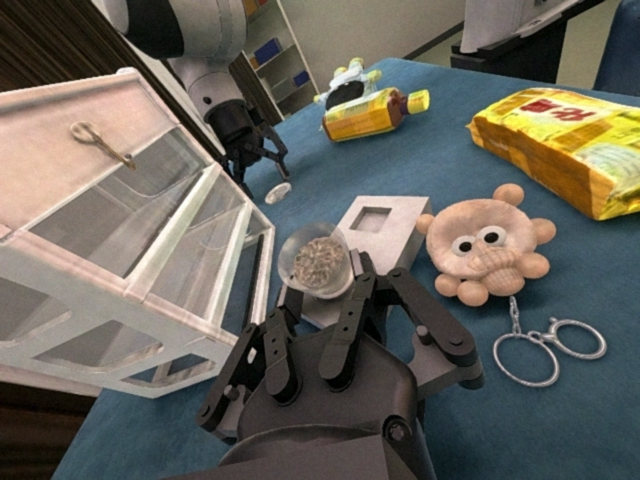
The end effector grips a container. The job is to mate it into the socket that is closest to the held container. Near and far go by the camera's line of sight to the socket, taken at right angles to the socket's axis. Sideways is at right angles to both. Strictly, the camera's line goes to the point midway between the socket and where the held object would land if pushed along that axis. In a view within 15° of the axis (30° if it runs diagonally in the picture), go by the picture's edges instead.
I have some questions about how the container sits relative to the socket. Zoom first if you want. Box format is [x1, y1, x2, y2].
[290, 230, 400, 340]
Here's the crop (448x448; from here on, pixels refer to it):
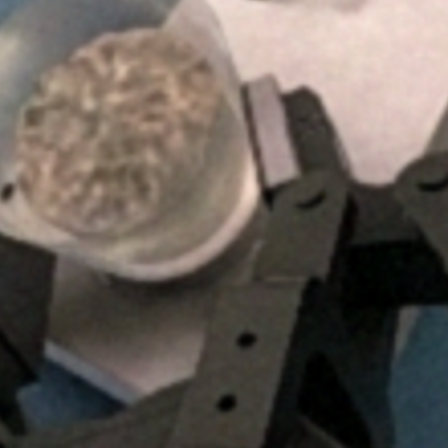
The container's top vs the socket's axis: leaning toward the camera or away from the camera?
toward
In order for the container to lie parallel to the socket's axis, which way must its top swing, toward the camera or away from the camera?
away
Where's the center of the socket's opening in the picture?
x=177, y=194
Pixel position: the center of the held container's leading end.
x=163, y=177
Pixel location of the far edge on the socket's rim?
x=130, y=134
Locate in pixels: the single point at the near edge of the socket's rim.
x=234, y=267
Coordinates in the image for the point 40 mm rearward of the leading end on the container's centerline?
x=81, y=93
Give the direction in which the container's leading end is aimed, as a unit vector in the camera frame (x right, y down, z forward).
[0.43, 0.52, 0.74]
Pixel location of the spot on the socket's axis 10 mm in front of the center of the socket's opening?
x=158, y=170
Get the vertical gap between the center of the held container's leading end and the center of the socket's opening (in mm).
7.3 mm
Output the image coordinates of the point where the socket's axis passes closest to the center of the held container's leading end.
x=163, y=177
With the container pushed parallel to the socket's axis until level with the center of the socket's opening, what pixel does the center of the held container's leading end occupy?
x=177, y=195
